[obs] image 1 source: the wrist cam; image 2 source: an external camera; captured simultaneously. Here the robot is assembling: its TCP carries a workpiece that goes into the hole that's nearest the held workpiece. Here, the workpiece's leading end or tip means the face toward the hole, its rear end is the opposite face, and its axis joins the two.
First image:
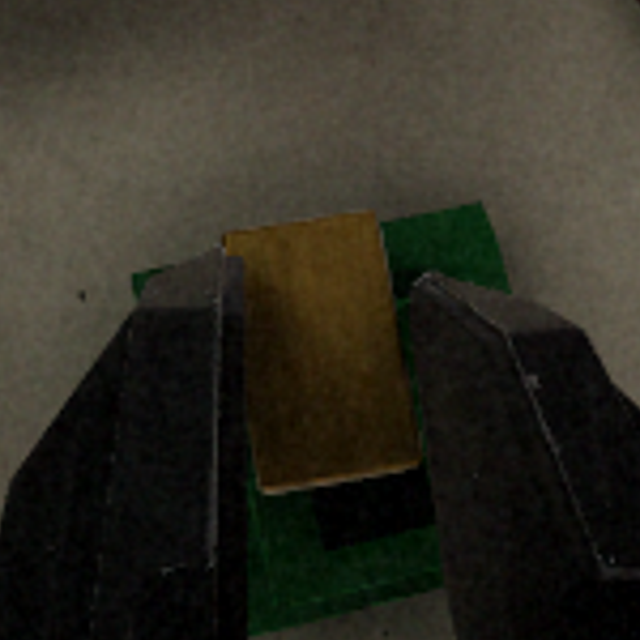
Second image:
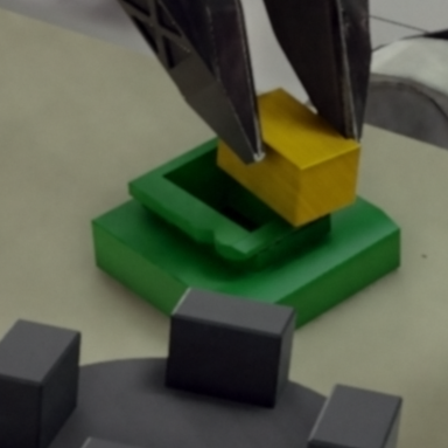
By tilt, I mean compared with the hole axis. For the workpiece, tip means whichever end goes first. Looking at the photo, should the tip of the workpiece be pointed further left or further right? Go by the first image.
It should be pointed further left.

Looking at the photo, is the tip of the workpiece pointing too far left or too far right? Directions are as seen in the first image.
It's pointing too far right.

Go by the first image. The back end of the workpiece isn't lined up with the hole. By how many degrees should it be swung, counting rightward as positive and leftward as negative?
+5°

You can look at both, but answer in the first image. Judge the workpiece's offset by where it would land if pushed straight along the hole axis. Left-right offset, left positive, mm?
7.3 mm

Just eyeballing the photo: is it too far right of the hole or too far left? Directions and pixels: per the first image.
It's too far left.

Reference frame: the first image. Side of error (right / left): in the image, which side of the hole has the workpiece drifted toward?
Left

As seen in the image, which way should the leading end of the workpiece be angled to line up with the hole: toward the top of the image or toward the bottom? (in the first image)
top

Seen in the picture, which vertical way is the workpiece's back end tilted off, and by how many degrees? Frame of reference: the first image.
Up, 3°

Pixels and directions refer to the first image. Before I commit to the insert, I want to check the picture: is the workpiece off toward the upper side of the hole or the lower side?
It's off toward the upper side in the picture.

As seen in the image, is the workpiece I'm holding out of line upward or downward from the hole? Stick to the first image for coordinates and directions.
upward

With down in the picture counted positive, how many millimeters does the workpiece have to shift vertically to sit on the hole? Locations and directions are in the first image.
6.8 mm

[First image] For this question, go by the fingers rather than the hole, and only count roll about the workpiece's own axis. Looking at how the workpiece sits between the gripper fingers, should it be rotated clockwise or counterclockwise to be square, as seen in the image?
Clockwise

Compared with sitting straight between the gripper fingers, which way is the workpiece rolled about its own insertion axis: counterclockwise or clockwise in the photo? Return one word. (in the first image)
counterclockwise

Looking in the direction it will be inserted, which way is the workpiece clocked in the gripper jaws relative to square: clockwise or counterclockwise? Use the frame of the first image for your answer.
Counterclockwise

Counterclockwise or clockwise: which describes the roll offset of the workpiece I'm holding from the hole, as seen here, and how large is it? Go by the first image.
Clockwise, 4°.

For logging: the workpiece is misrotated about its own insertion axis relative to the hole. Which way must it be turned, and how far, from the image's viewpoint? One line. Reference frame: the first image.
counterclockwise 4 degrees
